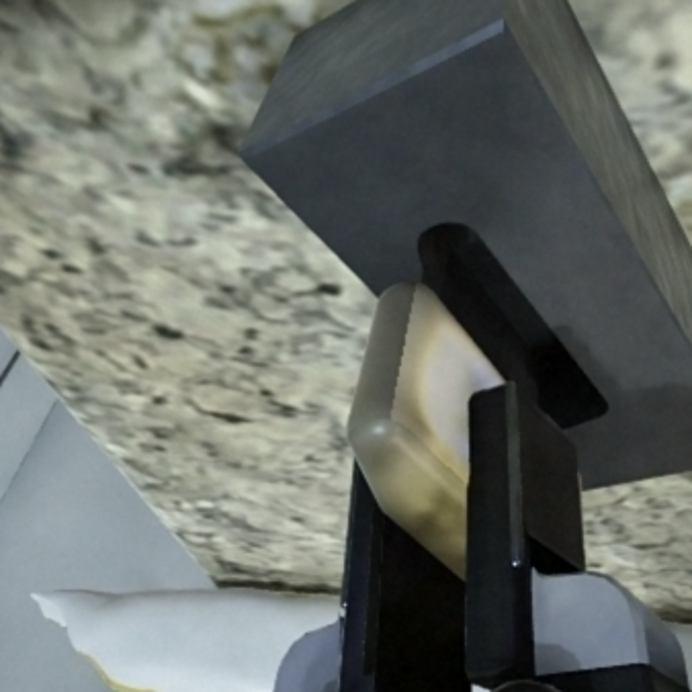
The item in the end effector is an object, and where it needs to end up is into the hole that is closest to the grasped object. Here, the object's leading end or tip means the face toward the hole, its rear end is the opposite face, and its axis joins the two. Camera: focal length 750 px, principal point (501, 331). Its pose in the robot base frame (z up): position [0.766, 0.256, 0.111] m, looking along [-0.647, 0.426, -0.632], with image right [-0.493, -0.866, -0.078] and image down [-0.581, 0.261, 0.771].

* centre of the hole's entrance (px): (509, 343)
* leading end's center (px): (477, 398)
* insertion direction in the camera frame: [0.08, -0.77, 0.63]
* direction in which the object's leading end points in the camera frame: [0.04, -0.69, 0.72]
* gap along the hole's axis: 11.6 mm
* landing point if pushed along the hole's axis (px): (484, 342)

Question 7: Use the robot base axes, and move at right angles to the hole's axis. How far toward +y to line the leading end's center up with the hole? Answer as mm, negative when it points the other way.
-3.8

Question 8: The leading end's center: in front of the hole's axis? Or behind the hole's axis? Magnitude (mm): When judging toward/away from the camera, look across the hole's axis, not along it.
0.5 mm behind

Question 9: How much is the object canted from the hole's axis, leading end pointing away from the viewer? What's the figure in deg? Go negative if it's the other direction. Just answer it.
7

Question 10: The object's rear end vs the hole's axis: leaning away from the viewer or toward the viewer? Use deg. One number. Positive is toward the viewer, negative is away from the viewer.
7

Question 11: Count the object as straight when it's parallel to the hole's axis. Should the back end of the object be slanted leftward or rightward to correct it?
It should be slanted leftward.

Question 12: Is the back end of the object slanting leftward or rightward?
It slants rightward.

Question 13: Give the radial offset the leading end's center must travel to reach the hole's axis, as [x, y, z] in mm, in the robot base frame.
[-2.0, -3.8, 0.0]

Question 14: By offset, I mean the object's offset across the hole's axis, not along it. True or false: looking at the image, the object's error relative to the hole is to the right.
False

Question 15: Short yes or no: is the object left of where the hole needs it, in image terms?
Yes

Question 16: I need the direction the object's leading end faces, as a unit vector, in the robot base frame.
[-0.08, 0.09, -0.99]
